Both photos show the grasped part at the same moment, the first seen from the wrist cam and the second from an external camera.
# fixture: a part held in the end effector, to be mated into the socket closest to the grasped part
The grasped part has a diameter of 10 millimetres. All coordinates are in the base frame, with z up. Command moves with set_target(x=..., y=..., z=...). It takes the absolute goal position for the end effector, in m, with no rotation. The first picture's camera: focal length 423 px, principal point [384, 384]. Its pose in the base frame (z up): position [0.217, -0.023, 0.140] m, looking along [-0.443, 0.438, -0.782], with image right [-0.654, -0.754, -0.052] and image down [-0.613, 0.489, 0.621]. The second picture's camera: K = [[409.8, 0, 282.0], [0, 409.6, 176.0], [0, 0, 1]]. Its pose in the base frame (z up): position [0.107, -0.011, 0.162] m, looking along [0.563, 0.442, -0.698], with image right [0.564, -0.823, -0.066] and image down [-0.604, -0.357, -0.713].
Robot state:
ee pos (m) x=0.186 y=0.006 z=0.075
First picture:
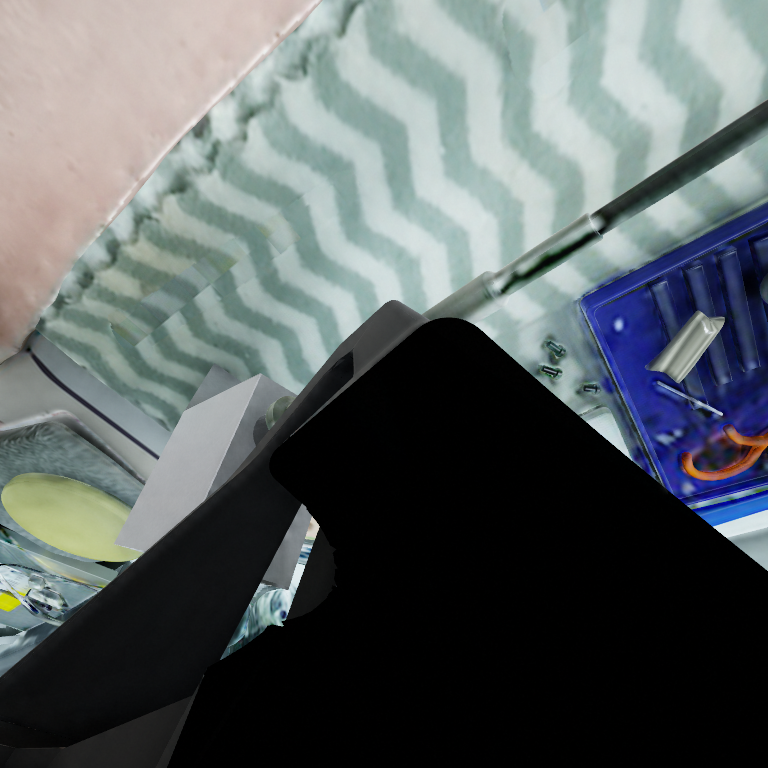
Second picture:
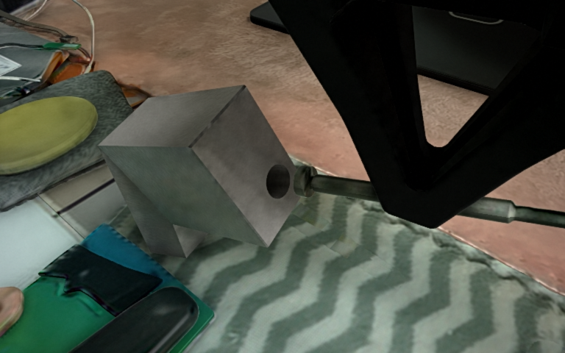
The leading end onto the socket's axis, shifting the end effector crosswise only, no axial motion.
set_target(x=0.184, y=0.006, z=0.076)
